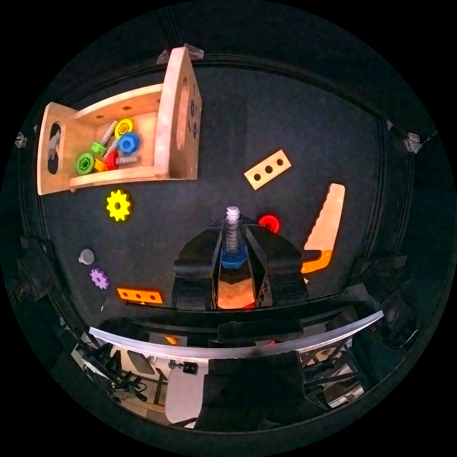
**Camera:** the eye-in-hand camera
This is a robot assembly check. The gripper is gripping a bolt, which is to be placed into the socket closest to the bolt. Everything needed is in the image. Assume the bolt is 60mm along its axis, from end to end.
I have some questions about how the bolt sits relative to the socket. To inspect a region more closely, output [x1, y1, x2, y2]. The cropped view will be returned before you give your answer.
[160, 170, 290, 300]
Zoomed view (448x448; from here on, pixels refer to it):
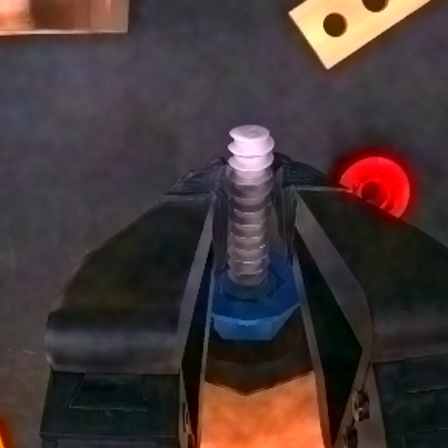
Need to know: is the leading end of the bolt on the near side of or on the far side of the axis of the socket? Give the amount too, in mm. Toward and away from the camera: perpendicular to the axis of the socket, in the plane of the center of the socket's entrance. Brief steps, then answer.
Leading end at (247, 313), socket at (246, 333)
Gap along the axis ≈ 9.1 mm
Pushed straight in, it lands at (246, 338)
Its miss has a component of 4.9 px to the near side
Scale that way ≈ 1.64 px/mm
Offset = 4.9 / 1.64 = 3.0 mm
Answer: Near side, 3.0 mm
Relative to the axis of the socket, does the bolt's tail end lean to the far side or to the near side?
Near side
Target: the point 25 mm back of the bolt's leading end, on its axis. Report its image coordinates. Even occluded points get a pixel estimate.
(248, 247)
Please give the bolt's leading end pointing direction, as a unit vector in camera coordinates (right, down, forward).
[-0.01, 0.86, 0.51]
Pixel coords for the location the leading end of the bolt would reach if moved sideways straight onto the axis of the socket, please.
(247, 308)
